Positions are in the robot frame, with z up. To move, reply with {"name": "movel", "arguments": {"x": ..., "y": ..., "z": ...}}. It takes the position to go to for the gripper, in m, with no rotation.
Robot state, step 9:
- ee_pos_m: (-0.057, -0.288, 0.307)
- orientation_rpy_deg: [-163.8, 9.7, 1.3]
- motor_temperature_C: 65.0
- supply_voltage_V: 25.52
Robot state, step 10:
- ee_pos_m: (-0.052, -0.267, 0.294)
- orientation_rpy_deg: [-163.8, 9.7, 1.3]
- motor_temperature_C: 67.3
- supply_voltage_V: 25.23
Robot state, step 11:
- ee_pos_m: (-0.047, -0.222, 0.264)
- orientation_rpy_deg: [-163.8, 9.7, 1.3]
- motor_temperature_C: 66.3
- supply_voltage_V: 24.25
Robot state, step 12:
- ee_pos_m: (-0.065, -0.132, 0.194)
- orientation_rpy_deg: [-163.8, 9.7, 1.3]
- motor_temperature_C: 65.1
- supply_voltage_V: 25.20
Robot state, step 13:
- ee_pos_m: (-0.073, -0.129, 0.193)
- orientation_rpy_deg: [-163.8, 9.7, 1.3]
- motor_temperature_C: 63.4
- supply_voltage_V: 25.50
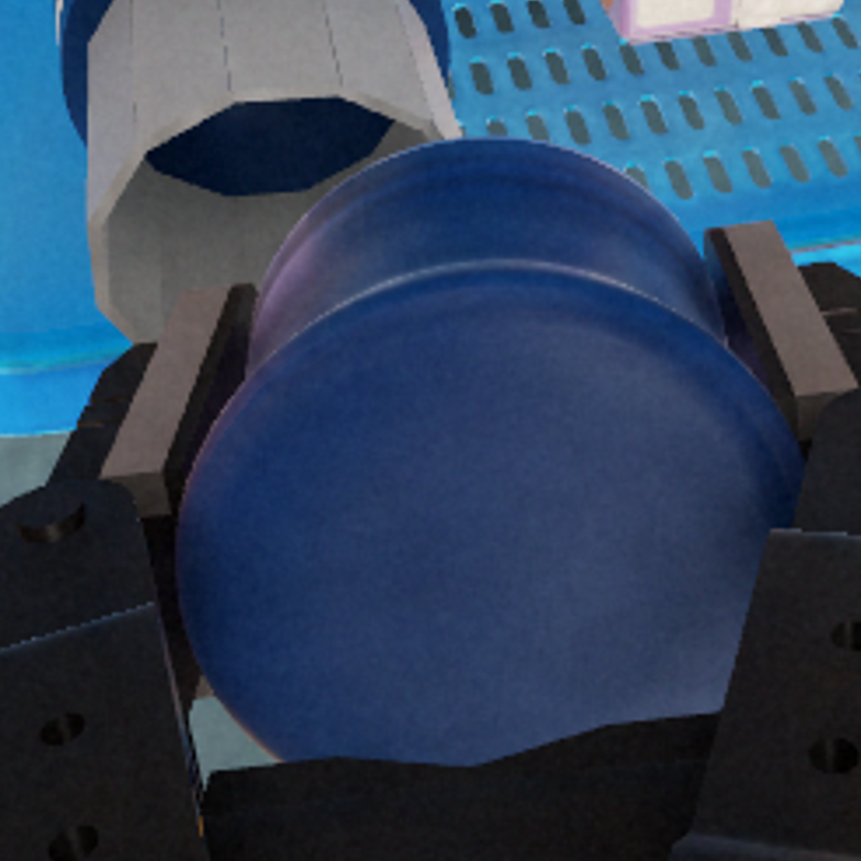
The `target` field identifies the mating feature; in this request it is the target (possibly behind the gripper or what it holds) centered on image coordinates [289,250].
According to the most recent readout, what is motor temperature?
63.4 C
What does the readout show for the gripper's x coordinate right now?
-0.073 m
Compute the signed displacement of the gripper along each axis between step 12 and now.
(-0.008, 0.003, -0.001)
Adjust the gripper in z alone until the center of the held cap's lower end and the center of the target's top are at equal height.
{"name": "movel", "arguments": {"x": -0.073, "y": -0.129, "z": 0.178}}
